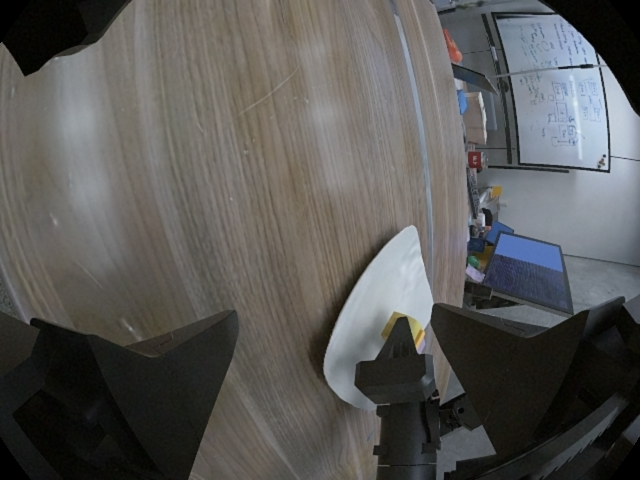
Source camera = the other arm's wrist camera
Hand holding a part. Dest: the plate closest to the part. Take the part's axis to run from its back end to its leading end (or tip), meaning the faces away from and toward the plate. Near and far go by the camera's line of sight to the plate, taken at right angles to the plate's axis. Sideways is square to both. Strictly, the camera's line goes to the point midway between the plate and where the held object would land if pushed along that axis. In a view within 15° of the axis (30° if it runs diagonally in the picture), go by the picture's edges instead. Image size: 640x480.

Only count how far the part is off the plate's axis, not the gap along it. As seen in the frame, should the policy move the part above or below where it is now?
Above
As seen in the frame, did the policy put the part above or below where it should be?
Below
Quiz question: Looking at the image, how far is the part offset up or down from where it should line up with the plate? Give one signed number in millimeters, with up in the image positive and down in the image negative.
-7.6 mm
